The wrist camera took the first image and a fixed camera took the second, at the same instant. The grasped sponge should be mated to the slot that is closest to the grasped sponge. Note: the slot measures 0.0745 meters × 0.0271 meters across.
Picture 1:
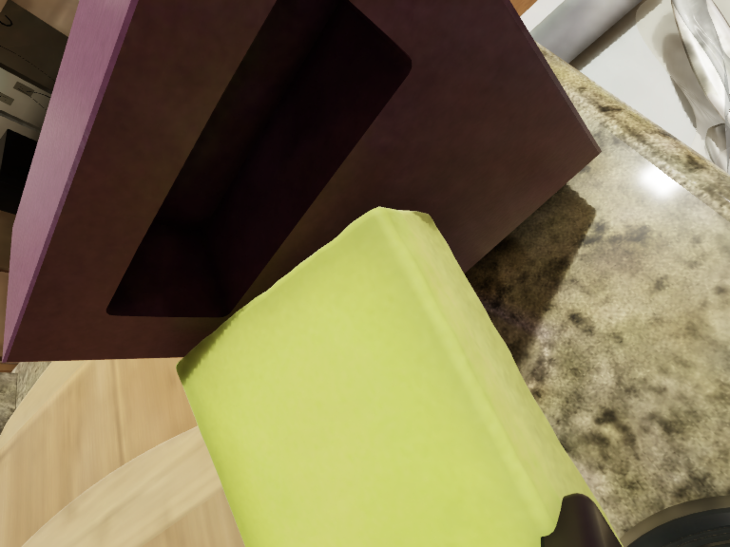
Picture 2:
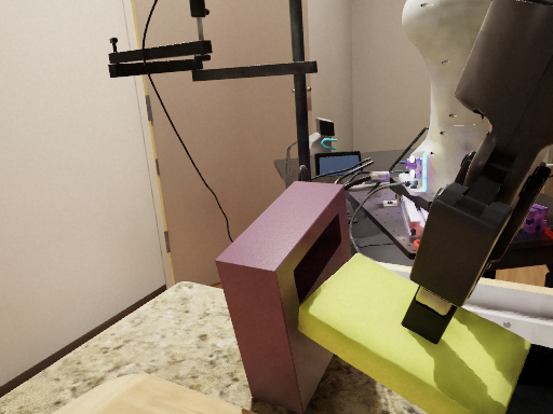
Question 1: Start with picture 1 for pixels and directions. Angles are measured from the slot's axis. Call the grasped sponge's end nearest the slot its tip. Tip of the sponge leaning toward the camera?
Yes
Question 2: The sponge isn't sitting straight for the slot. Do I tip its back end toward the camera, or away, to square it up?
Toward
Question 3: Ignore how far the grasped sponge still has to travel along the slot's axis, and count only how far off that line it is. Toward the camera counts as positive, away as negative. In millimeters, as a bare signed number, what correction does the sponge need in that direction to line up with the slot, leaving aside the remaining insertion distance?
20.5
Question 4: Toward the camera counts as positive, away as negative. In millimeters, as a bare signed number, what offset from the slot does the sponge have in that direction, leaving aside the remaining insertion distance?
-20.5
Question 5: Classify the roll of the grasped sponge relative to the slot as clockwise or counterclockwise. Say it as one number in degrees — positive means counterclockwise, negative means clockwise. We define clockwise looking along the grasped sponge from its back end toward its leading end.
-0.4
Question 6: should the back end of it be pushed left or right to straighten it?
left
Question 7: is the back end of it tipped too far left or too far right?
right
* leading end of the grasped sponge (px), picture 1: [286, 291]
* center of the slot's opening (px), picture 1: [245, 201]
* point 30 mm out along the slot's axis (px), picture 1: [297, 331]
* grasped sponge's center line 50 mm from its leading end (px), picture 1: [389, 516]
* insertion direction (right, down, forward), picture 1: [-0.42, -0.75, 0.51]
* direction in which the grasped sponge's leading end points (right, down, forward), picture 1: [-0.45, -0.87, 0.21]
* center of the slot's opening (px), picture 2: [320, 255]
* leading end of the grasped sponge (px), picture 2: [327, 287]
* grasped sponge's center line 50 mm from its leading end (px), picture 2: [396, 329]
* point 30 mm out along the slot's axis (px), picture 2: [363, 261]
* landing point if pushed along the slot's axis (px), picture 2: [314, 285]
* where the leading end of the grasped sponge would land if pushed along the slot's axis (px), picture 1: [274, 262]
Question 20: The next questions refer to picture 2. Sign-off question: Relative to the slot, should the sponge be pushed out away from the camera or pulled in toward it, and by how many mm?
Out away from the camera, 1.4 mm
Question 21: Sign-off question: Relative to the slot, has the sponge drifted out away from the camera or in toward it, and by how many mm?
In toward the camera, 1.4 mm
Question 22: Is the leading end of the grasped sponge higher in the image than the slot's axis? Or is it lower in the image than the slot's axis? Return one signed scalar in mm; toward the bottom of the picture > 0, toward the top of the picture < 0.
+20.4
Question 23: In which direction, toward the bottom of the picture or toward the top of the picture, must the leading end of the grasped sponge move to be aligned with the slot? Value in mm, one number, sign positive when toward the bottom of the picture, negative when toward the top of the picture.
-20.4
